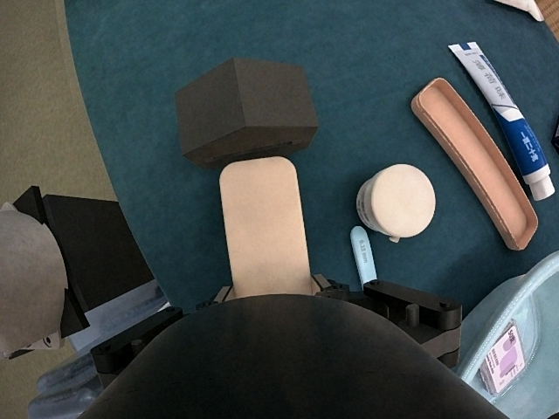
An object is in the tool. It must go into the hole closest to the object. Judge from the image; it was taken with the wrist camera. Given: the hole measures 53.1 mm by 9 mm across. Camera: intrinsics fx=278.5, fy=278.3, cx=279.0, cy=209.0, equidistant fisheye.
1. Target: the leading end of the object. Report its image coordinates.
(255, 159)
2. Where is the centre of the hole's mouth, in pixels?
(252, 150)
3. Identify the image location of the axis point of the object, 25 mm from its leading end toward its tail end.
(260, 196)
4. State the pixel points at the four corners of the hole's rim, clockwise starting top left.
(212, 157), (292, 140), (291, 144), (215, 160)
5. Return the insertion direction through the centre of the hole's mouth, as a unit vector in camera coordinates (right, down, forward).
[-0.21, -0.98, 0.03]
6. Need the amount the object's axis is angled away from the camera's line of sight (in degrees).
76
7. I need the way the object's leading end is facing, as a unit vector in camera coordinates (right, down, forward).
[-0.14, -0.99, 0.05]
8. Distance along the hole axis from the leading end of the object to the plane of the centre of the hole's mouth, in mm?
5.9 mm
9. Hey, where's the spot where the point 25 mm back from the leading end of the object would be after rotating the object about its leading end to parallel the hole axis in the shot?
(263, 196)
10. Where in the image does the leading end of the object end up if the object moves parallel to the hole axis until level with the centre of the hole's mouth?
(253, 151)
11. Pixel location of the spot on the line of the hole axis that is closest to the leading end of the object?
(254, 158)
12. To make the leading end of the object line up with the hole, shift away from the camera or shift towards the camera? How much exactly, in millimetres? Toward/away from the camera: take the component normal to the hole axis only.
Can't tell exactly from this view: probably between 11.0 mm towards and 1.0 mm away. I'd look again from closer, or from another side.
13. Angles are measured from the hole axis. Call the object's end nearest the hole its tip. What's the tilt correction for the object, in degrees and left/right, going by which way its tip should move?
4° left
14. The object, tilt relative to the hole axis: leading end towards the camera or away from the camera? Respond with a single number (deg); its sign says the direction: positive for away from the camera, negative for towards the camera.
1
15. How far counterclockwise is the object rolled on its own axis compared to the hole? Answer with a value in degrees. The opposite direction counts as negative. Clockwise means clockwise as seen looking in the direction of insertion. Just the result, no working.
0
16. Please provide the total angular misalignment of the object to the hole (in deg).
4
